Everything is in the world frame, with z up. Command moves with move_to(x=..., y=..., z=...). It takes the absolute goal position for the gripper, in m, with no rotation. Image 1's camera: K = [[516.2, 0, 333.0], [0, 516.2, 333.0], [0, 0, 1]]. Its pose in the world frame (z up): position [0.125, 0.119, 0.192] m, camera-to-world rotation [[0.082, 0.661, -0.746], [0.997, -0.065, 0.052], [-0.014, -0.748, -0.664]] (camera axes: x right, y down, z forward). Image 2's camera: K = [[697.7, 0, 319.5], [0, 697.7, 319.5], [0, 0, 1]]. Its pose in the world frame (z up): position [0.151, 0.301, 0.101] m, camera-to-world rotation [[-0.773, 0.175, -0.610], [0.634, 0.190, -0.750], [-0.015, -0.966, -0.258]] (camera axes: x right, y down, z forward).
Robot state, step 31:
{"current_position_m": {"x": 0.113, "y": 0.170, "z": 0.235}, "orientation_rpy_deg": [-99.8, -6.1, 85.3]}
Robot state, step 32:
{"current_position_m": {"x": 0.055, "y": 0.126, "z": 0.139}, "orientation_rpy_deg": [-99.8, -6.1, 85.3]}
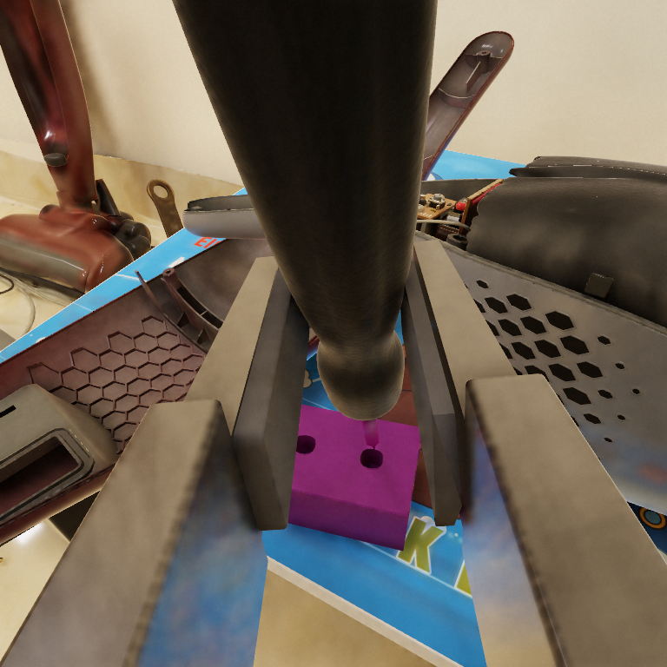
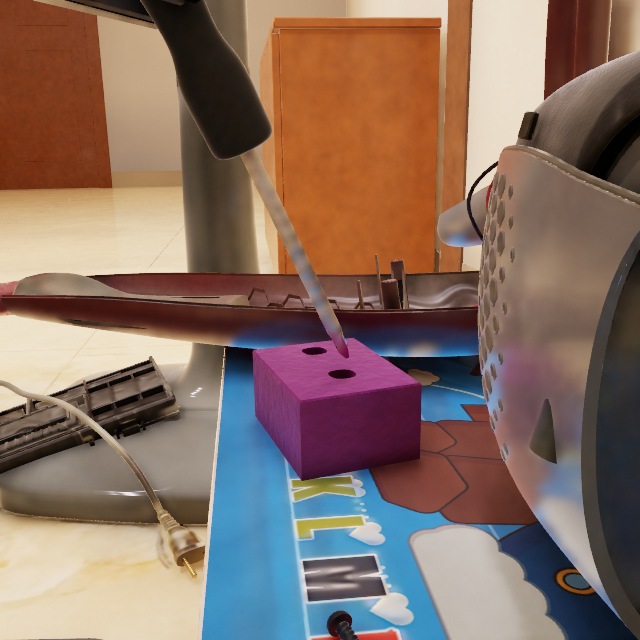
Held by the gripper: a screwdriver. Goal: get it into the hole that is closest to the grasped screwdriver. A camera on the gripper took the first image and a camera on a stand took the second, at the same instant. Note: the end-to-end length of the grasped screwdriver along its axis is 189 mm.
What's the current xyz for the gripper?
{"x": 0.055, "y": 0.126, "z": 0.139}
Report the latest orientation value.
[-99.8, -6.1, 85.3]
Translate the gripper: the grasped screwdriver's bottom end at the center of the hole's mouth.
move_to(x=0.057, y=0.125, z=0.134)
